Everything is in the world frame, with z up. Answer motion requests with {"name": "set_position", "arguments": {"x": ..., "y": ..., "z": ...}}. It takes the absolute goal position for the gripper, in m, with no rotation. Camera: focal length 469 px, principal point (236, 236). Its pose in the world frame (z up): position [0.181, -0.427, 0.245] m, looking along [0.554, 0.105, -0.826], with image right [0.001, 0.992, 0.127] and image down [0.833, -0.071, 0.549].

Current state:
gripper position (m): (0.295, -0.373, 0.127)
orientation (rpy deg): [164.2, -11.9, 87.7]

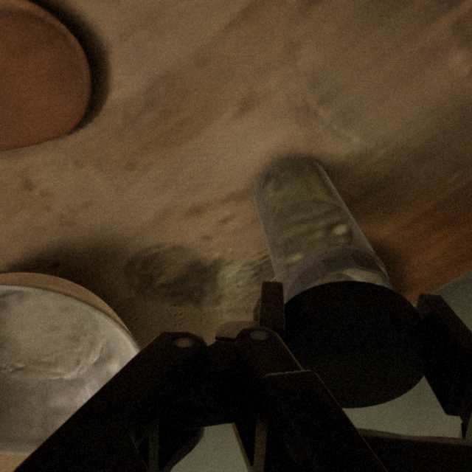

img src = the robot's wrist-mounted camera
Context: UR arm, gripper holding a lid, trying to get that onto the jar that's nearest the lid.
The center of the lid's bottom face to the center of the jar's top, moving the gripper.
{"name": "set_position", "arguments": {"x": 0.310, "y": -0.363, "z": 0.099}}
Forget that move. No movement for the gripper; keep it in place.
{"name": "set_position", "arguments": {"x": 0.295, "y": -0.373, "z": 0.127}}
